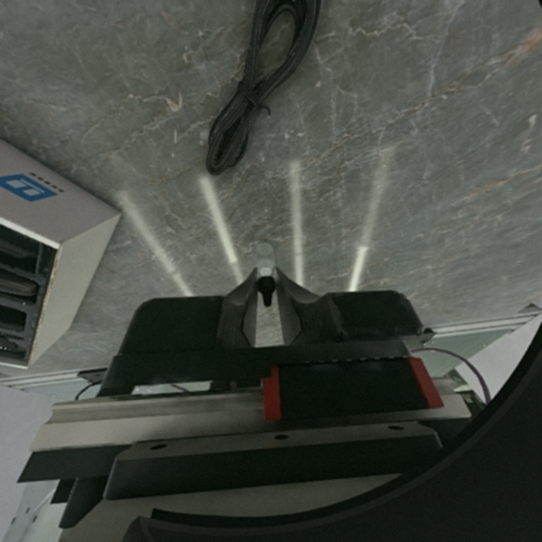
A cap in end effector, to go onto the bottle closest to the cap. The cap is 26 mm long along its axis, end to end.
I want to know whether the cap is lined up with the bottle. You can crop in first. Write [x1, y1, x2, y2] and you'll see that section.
[210, 240, 310, 340]
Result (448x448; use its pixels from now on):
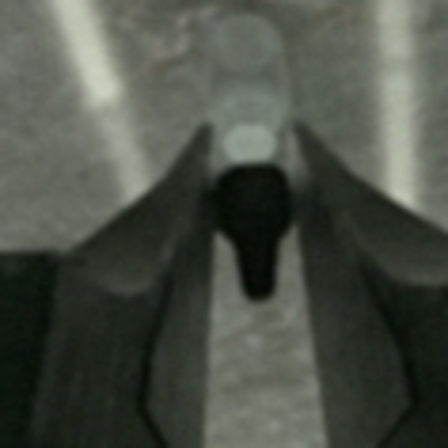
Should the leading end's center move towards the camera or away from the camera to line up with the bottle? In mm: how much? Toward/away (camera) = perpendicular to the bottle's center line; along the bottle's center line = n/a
4 mm away
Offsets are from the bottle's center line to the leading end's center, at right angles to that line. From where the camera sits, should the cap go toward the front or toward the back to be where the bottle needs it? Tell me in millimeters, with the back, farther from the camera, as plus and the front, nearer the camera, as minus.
+4 mm
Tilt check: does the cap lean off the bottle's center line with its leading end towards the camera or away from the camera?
Towards
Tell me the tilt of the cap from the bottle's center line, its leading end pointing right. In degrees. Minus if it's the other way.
-1
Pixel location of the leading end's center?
[252, 179]
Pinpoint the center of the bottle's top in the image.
[249, 144]
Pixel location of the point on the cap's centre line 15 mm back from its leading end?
[256, 247]
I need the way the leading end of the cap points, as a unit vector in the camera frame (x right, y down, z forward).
[-0.07, -0.84, 0.54]
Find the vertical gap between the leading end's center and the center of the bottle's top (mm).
16
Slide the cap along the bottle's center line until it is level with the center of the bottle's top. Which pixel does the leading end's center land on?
[249, 130]
